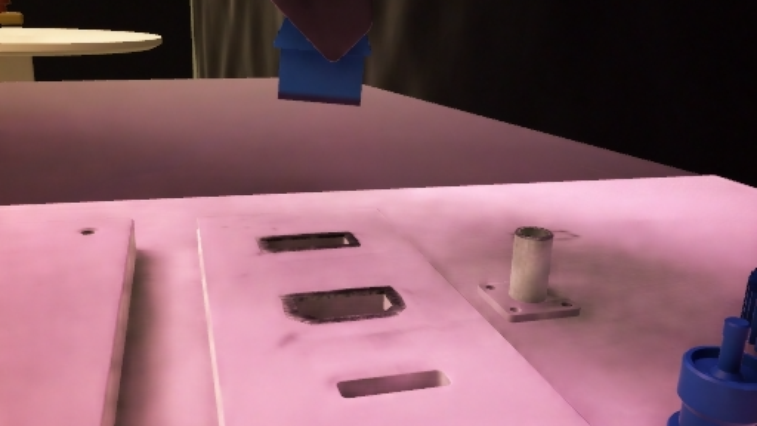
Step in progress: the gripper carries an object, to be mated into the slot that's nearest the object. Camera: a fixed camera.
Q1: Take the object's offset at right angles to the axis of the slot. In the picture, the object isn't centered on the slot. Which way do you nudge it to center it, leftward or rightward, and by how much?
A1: Leftward, 2 mm

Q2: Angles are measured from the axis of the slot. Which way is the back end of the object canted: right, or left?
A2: It's canted right.

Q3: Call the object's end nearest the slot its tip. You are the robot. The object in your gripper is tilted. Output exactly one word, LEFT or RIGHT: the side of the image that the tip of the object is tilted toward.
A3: LEFT
